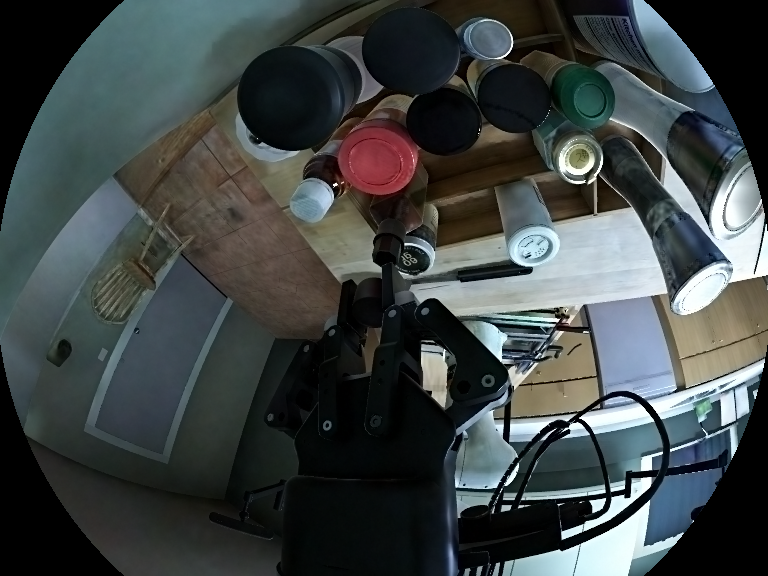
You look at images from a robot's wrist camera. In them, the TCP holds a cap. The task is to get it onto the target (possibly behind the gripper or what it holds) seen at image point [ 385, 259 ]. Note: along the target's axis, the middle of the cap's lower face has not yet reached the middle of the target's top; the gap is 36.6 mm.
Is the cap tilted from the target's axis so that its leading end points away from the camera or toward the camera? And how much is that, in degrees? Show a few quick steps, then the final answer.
Leading end at x=375, y=292
20 mm back along its center line: x=372, y=313
If it were straight, that would be at x=369, y=318
The difference has a component of 4.2 px toward the camera
At about 0.77 px/mm, that's 4.2 / 0.77 = 5.5 mm
Its tail end leans asin(5.5 / 20) = 16° that way, so its leading end points away from the camera
So: Away, 16 degrees

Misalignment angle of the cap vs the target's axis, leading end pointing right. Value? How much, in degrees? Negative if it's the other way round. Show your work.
Leading end at x=375, y=292
20 mm back along its center line: x=372, y=313
If it were straight, that would be at x=369, y=318
The difference has a component of 2.2 px right
At about 1.61 px/mm, that's 2.2 / 1.61 = 1.4 mm
Its tail end leans asin(1.4 / 20) = 4° that way, so its leading end points left
So: -4

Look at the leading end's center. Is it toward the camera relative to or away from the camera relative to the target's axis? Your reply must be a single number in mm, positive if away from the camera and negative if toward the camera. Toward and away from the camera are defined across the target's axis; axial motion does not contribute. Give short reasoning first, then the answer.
Leading end at x=375, y=292, target at x=385, y=259
Gap along the axis ≈ 36.6 mm
Pushed straight on, it lands at x=385, y=253
Its miss has a component of 5.5 px toward the camera
Scale that way ≈ 0.87 px/mm
Offset = 5.5 / 0.87 = 6.3 mm
So: -6.3
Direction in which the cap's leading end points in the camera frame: [0.07, -0.63, 0.78]
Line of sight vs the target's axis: 49 degrees
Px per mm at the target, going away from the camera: 0.9
